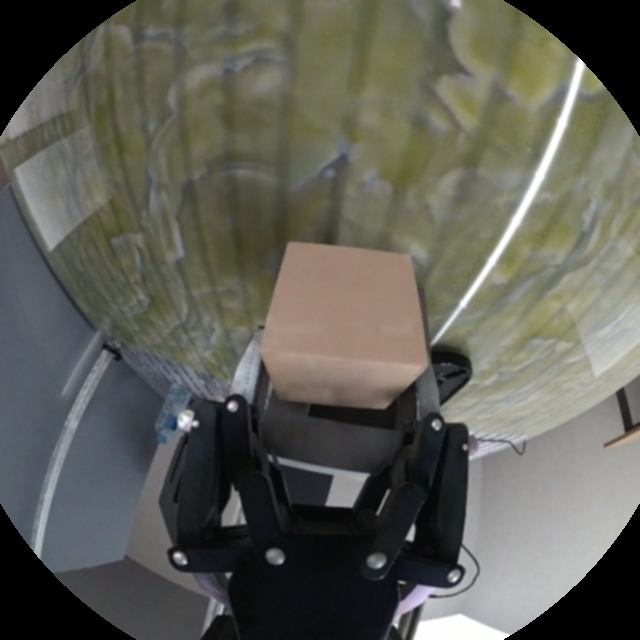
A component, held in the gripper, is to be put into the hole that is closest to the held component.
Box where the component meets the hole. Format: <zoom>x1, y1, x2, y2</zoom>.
<zoom>250, 220, 510, 480</zoom>
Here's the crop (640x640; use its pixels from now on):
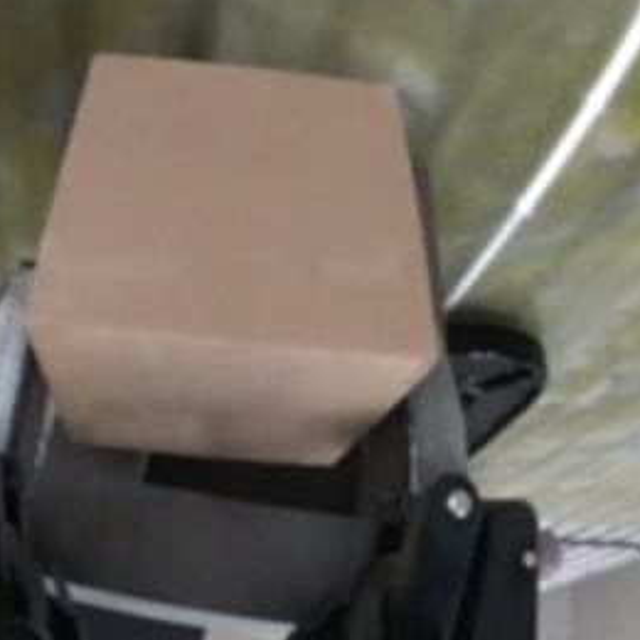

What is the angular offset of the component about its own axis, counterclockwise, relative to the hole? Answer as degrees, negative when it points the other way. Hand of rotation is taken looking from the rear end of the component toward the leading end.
6

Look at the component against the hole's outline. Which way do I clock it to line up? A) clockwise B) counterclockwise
A

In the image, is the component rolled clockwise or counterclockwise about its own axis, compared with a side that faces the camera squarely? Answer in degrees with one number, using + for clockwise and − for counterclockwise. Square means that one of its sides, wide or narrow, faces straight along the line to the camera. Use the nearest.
-7

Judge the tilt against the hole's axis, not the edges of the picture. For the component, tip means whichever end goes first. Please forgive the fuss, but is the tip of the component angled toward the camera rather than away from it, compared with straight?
No

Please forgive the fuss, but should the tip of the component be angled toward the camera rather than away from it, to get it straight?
Yes

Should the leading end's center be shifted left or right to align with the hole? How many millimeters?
21 mm right

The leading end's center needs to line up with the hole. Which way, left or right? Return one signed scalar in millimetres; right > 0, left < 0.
21

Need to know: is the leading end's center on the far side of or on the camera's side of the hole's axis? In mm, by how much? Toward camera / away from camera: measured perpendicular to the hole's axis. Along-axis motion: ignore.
4 mm to the far side

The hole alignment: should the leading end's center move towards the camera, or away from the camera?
Towards

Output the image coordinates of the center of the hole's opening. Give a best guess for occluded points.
[286, 386]

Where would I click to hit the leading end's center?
[211, 339]

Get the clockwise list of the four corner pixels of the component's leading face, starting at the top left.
[106, 228], [328, 251], [332, 466], [67, 441]

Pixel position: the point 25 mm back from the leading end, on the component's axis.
[221, 289]

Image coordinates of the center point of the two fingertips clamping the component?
[226, 269]

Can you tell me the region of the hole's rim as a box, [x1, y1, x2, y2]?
[134, 266, 403, 522]

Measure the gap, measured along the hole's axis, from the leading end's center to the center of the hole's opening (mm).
4

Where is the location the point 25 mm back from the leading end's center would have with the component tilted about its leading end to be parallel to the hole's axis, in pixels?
[223, 281]

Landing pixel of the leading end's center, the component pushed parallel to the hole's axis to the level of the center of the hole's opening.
[209, 348]

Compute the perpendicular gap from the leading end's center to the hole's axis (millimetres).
22
